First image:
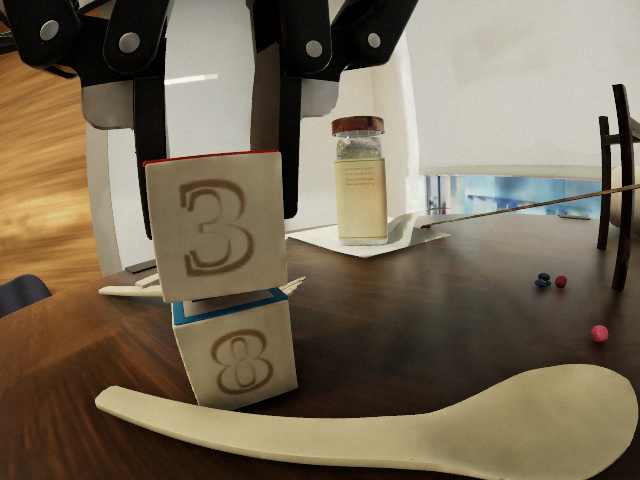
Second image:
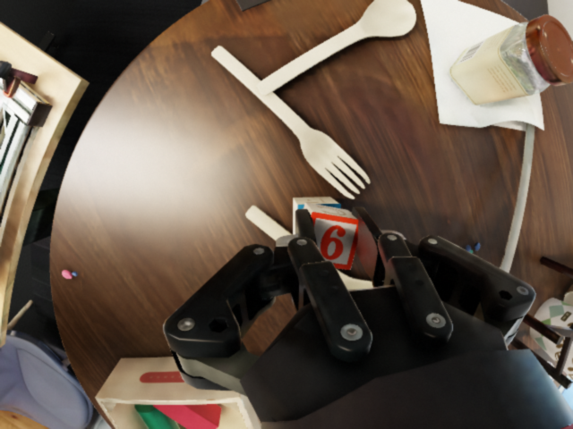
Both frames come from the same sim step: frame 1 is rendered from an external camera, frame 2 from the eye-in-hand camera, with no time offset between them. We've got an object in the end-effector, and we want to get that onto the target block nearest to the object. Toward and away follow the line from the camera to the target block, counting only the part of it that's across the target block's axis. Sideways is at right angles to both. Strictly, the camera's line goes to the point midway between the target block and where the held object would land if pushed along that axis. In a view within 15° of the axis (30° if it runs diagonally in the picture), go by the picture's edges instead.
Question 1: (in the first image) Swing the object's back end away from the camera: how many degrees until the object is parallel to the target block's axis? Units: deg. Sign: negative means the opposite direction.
1
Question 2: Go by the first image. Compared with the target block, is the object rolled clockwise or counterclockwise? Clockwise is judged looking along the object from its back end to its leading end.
clockwise
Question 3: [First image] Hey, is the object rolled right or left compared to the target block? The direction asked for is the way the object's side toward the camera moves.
left
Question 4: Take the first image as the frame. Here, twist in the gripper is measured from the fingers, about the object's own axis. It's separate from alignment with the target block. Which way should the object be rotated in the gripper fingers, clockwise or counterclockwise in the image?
Counterclockwise
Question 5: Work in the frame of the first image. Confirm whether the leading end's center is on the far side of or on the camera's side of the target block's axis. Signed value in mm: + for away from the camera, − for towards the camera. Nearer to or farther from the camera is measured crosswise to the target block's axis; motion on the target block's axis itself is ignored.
-0.8
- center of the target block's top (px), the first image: (222, 291)
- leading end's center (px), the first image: (225, 275)
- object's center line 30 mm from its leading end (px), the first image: (210, 160)
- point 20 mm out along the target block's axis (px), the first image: (210, 218)
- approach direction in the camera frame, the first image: [0.07, 0.97, 0.21]
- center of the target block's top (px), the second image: (318, 225)
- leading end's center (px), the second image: (322, 228)
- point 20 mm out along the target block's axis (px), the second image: (324, 232)
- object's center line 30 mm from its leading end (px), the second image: (331, 242)
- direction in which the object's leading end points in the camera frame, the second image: [-0.05, -0.20, 0.98]
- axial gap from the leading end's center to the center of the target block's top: 4.5 mm
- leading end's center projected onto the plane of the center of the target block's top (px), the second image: (321, 226)
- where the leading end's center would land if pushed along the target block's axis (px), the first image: (227, 291)
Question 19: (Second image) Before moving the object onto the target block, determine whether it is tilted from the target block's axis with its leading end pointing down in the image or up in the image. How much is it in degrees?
up, 1°
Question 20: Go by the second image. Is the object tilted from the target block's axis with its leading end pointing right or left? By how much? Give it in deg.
0°
